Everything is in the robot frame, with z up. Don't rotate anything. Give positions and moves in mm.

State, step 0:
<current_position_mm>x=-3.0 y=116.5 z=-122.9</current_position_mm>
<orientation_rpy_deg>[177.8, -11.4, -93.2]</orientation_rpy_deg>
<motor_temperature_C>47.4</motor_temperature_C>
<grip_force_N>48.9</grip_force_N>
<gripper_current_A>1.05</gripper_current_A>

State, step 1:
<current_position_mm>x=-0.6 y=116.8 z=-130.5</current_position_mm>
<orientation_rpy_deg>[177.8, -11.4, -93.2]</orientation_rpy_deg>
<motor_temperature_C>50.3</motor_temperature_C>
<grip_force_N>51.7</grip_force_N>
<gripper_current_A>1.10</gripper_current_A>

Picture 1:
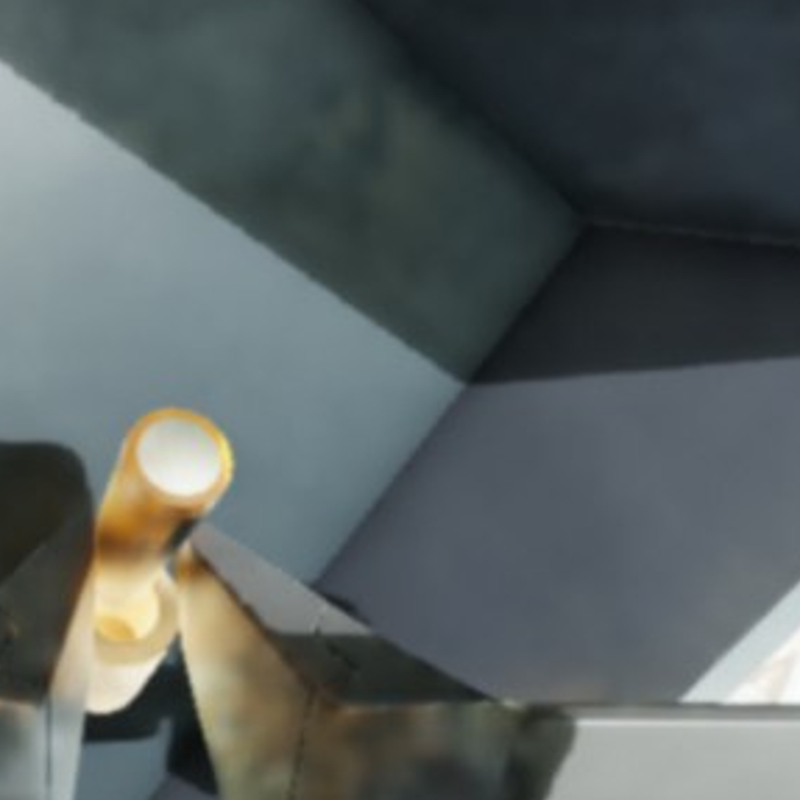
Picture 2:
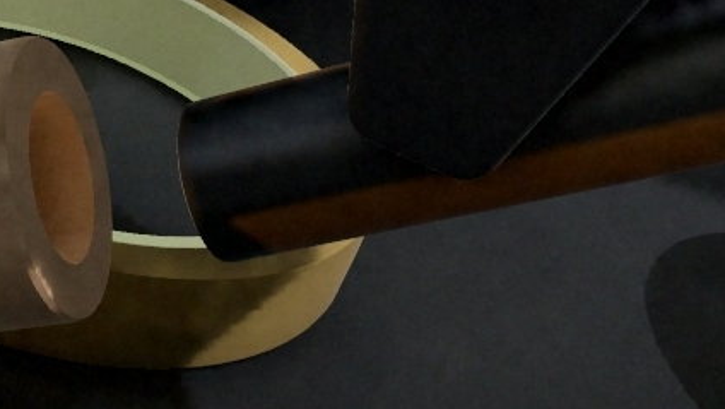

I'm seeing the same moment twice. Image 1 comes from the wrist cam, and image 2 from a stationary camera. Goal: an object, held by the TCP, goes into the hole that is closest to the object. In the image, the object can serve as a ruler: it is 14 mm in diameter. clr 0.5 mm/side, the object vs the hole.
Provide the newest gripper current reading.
1.10 A

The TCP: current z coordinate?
-130.5
